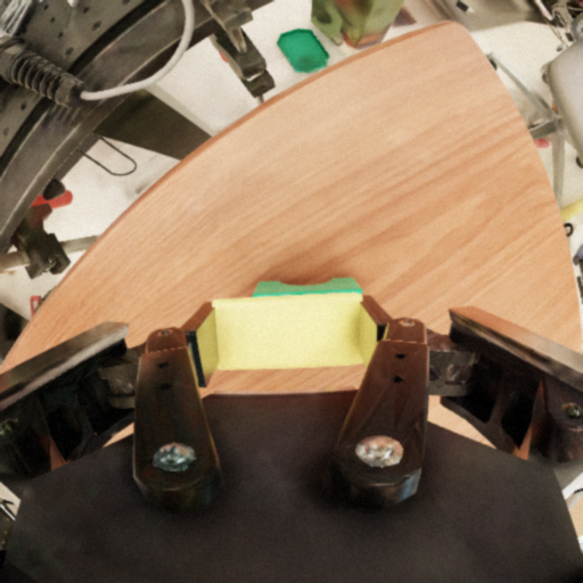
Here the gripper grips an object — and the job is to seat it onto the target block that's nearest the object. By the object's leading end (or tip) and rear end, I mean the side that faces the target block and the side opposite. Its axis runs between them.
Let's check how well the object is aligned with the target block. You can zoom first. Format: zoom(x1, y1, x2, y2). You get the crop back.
zoom(160, 170, 390, 400)
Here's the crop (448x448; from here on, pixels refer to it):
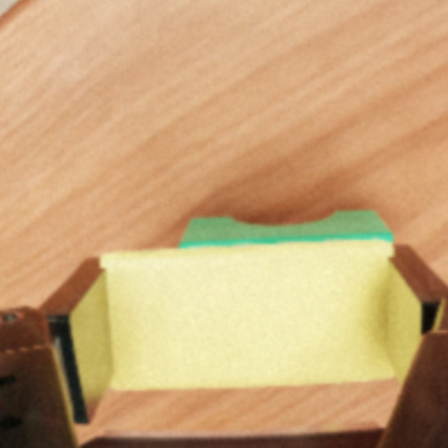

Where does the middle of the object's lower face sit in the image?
(249, 308)

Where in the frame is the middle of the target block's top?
(288, 287)

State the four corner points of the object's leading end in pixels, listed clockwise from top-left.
(114, 250), (379, 238), (381, 362), (123, 372)

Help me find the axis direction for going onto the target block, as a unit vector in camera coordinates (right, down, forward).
[0.01, -0.27, 0.96]

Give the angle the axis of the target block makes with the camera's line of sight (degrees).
21.0°

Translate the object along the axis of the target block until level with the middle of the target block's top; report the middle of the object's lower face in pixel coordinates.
(251, 262)

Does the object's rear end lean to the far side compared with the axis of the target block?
No

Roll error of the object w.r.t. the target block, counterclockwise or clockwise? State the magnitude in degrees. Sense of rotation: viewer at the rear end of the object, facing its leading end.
Clockwise, 0.4°

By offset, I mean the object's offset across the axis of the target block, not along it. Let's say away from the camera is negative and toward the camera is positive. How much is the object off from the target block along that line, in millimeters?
+8.0 mm

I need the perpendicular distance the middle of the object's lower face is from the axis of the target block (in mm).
12.8 mm
